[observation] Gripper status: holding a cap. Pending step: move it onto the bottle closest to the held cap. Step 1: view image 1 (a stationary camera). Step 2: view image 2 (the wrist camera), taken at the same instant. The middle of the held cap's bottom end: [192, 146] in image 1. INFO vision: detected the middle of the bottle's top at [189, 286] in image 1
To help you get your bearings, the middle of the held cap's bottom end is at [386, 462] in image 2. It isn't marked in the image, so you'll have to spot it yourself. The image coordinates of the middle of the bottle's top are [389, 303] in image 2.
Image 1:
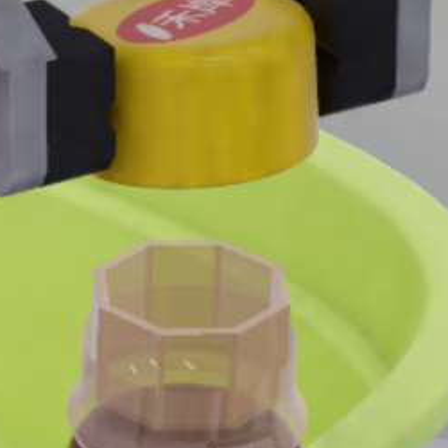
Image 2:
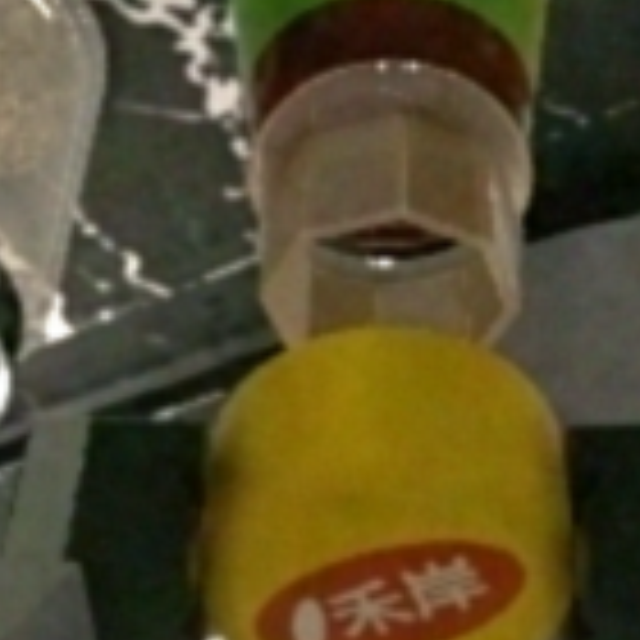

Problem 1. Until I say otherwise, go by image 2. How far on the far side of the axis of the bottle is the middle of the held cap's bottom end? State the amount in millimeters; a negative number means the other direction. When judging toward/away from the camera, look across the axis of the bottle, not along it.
0
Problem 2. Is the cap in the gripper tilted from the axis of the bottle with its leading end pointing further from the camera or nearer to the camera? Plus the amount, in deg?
Further, 10°
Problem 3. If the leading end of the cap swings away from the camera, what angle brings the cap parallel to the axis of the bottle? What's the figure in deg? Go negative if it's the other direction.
-10
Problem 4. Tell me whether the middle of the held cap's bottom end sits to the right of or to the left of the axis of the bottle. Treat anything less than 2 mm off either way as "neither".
neither
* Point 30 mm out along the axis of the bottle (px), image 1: [197, 71]
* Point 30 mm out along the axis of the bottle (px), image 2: [389, 559]
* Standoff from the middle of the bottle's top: 20 mm
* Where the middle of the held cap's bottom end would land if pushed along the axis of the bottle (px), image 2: [386, 302]
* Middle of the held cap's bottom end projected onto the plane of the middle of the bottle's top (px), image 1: [187, 286]
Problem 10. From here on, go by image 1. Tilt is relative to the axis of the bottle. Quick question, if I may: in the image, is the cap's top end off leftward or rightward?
It is off 5° leftward.
